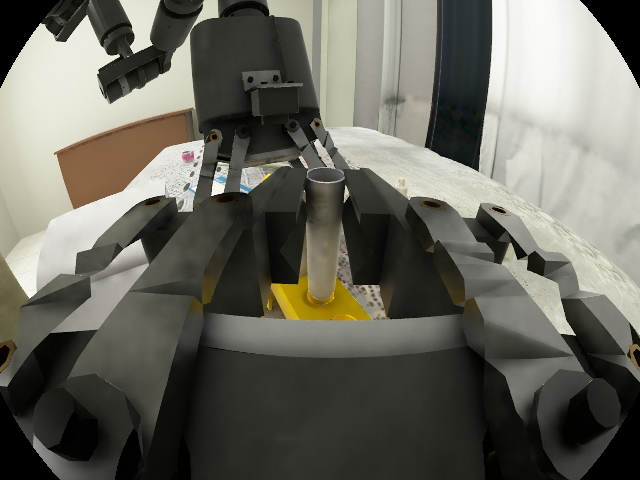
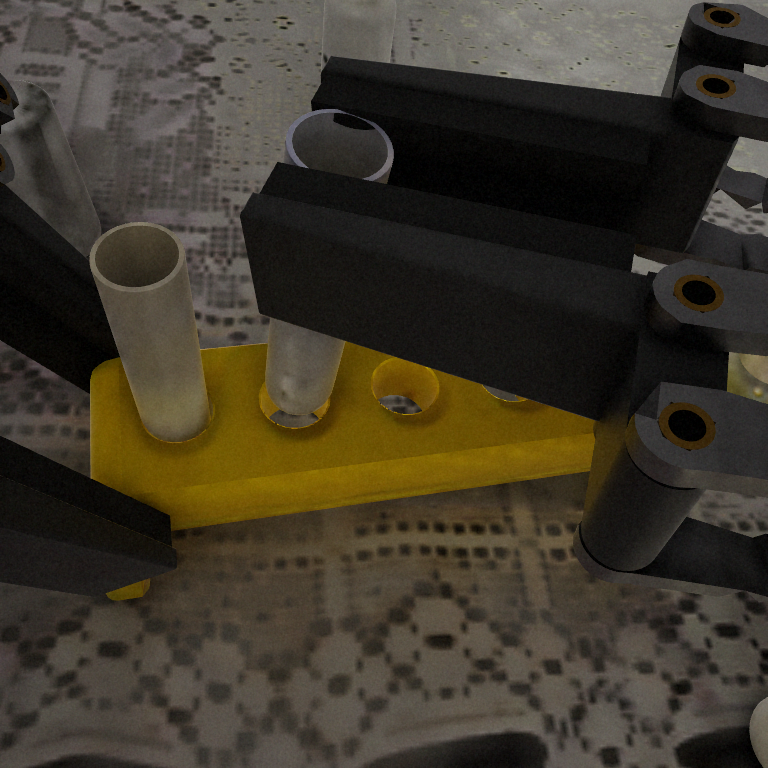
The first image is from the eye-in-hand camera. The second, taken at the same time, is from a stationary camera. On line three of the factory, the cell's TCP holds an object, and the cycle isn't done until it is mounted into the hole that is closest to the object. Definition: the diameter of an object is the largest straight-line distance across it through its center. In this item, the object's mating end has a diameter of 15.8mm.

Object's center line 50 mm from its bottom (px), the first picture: x=323, y=225
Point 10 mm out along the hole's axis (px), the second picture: x=295, y=374
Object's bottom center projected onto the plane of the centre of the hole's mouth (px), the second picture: x=297, y=396
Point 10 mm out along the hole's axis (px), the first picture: x=321, y=282
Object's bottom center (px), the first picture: x=321, y=293
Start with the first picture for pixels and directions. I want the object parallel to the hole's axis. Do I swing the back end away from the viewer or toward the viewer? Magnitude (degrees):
Away, 4°
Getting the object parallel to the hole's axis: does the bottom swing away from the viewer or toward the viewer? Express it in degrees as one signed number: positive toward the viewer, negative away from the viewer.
4
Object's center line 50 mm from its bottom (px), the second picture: x=321, y=255
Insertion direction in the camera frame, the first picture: [-0.02, 0.82, 0.57]
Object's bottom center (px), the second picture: x=297, y=393
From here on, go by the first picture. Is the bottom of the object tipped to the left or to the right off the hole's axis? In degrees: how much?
0°
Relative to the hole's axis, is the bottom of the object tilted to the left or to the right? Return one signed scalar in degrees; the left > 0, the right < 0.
0
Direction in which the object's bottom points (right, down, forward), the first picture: [-0.02, 0.78, 0.62]
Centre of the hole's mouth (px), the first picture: x=320, y=294
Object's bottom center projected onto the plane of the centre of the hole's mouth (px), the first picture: x=321, y=294
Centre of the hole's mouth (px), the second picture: x=294, y=397
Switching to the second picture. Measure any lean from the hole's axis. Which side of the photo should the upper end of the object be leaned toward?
The left.
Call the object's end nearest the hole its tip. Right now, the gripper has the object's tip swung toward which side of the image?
Left
